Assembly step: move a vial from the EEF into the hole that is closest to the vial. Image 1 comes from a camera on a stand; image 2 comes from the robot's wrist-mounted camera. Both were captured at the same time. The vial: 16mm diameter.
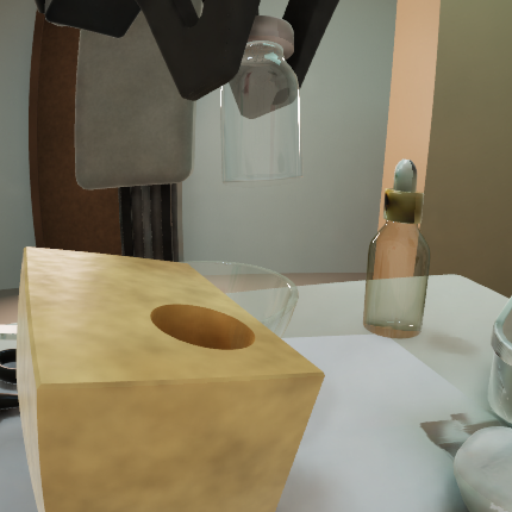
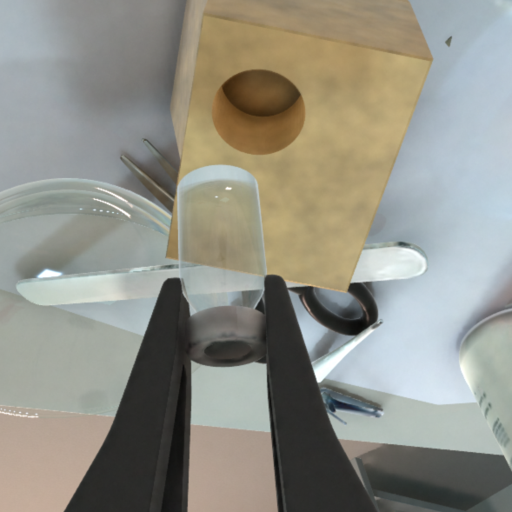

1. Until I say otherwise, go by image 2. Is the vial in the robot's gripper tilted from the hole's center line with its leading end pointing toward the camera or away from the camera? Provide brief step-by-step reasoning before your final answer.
If it were straight, the vial would be seen about 33° from end-on
It's seen about 54° from end-on
Its back end leans 54 - 33 = 21° away from the camera, so its leading end points toward the camera
So: Toward
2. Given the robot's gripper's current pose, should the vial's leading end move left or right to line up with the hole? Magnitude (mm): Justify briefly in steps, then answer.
Leading end at (217,190), hole at (258,113)
Gap along the axis ≈ 30.0 mm
Pushed straight in, it lands at (230,121)
Its miss has a component of 26.3 px left
Scale that way ≈ 4.32 px/mm
Offset = 26.3 / 4.32 = 6.1 mm
So: Right, 6.1 mm
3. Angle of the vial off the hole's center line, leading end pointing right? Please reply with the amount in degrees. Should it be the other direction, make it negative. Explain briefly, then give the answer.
Leading end at (217,190)
30 mm back along its center line: (226,329)
If it were straight, that would be at (199,288)
The difference has a component of 32.6 px right
At about 5.96 px/mm, that's 32.6 / 5.96 = 5.5 mm
Its back end leans asin(5.5 / 30) = 11° that way, so its leading end points left
So: -11
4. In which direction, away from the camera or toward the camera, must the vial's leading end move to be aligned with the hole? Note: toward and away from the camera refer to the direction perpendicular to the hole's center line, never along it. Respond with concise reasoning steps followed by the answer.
Image 2: leading end at (217,190), hole at (258,113)
Image 1: leading end at (263,180), hole at (203,324)
Let g be the gap along the axis, d the offset away from image 2's camera, and s the offset to the right in image 2
s ≈ -6.1 mm
In image 2 it looks 15.6 mm out along the axis: 0.44 g + 0.9 d + 0.04 s = 15.6
In image 1 it looks 30.2 mm out along the axis: 0.94 g + 0.29 d - 0.19 s = 30.2
Solving: g = 30.0 mm, d = 2.9 mm
So: Toward
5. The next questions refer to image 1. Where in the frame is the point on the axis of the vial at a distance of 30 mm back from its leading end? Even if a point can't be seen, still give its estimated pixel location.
(259,47)
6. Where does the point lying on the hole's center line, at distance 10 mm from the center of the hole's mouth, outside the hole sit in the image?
(215,276)
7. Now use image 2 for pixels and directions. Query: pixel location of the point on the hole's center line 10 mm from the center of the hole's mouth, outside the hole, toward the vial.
(255,134)
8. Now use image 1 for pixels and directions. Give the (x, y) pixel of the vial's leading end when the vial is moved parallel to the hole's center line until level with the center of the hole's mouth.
(221,319)
